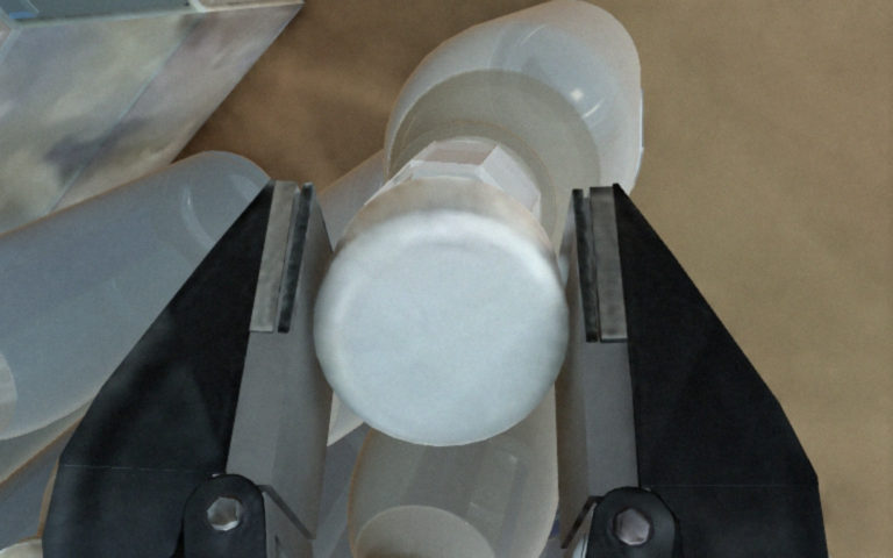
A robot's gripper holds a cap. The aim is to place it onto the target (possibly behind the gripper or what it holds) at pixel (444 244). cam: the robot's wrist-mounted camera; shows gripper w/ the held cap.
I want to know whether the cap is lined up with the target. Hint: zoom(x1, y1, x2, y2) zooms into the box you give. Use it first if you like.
zoom(250, 20, 670, 440)
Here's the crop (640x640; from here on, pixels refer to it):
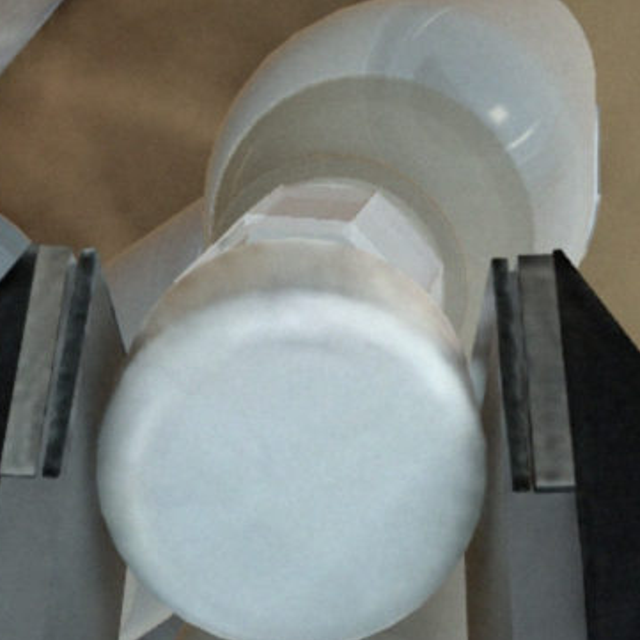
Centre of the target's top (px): x=296, y=342
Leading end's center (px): x=296, y=406
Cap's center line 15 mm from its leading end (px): x=289, y=473
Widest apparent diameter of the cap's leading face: 349 px
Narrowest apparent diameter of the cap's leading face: 323 px
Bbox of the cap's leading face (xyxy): [124, 235, 471, 560]
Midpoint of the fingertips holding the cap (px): x=298, y=355
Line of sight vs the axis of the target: 23°
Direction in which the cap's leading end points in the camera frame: [0.03, -0.35, 0.94]
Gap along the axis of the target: 8.9 mm
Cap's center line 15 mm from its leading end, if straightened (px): x=254, y=475
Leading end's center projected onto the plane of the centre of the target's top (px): x=317, y=373
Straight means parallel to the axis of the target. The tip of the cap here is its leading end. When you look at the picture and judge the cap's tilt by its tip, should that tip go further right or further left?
The tip should go further right.
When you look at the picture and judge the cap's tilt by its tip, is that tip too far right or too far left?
The tip is too far left.
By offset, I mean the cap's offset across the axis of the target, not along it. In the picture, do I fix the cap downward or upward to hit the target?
Fix it upward in the picture.
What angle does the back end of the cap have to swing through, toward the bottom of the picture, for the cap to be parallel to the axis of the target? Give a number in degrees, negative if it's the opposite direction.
+1
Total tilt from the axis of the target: 11°
